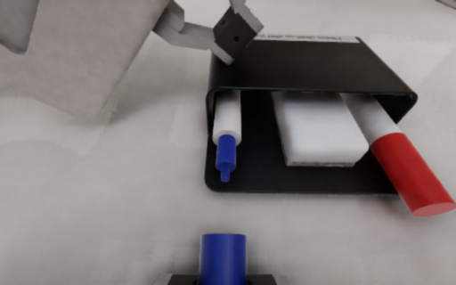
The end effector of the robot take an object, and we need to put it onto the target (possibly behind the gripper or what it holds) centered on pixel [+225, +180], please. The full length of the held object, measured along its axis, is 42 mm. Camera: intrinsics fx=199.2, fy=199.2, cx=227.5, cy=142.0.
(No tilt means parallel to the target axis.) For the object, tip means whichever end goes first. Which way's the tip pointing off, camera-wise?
Toward the camera.
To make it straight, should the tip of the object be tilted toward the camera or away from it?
The tip should be tilted 9.9° away from the camera.
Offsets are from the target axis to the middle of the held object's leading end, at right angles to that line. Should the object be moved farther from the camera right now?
Yes
